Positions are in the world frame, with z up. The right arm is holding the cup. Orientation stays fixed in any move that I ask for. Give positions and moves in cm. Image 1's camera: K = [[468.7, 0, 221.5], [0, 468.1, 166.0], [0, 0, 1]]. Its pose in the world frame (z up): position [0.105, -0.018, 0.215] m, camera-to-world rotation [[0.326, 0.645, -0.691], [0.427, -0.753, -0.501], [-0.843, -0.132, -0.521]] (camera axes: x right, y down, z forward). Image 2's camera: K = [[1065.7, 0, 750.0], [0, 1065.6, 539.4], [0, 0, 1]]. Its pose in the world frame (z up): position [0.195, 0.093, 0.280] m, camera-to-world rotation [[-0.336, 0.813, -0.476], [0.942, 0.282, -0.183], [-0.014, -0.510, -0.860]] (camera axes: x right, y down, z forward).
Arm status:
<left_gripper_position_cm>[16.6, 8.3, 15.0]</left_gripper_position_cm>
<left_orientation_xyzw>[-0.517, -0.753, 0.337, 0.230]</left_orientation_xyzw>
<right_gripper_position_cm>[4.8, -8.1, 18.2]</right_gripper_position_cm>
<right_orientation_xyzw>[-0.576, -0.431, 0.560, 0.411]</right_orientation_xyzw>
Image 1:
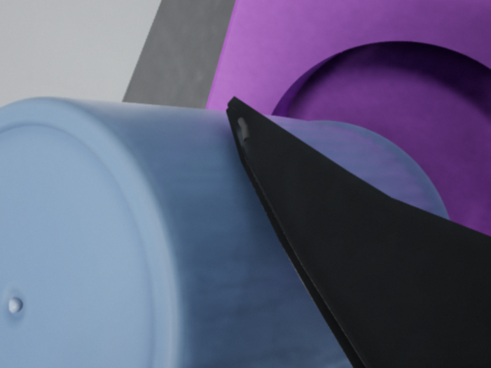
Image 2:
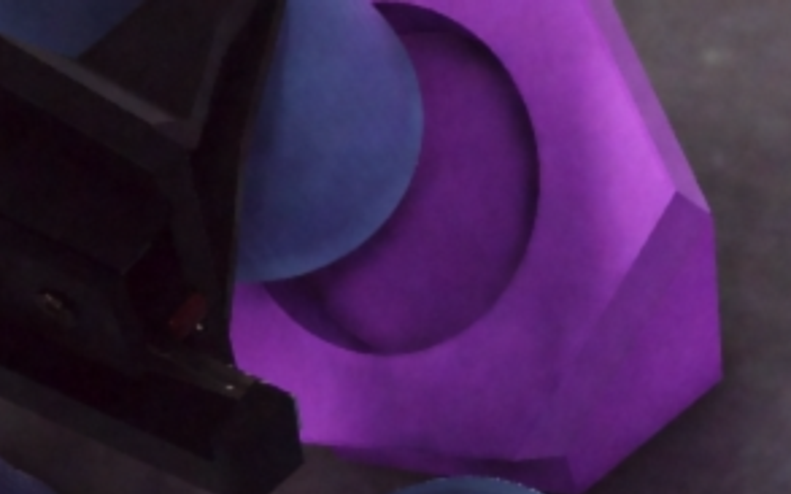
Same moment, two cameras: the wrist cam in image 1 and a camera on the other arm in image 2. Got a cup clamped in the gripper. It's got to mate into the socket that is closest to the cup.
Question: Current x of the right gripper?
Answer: 4.8
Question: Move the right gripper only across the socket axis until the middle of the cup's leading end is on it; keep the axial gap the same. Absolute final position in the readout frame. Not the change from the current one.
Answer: [5.3, -5.5, 17.8]
